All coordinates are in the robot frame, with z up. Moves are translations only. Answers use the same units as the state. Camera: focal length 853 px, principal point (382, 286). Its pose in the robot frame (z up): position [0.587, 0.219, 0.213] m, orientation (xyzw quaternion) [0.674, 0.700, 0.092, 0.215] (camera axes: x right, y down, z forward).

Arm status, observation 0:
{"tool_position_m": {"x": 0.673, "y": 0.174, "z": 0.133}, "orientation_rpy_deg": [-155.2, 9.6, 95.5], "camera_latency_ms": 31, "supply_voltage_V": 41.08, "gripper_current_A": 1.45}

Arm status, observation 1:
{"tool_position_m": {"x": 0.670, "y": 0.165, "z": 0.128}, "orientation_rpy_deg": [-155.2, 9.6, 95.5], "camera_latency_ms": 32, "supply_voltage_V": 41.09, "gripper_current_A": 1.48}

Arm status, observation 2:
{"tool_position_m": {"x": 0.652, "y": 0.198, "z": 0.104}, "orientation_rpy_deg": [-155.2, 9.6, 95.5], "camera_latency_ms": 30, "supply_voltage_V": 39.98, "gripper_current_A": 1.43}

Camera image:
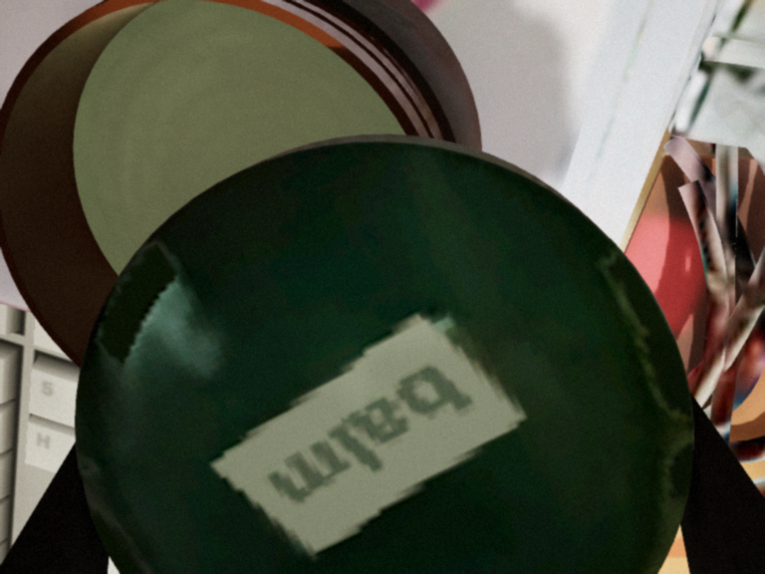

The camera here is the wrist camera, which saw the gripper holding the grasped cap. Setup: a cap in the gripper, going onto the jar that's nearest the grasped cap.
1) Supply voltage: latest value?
39.98 V
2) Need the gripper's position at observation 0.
{"x": 0.673, "y": 0.174, "z": 0.133}
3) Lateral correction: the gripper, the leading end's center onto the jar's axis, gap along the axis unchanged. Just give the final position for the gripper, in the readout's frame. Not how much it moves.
{"x": 0.631, "y": 0.169, "z": 0.104}
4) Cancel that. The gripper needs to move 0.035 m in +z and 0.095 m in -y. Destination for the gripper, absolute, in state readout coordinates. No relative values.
{"x": 0.652, "y": 0.103, "z": 0.139}
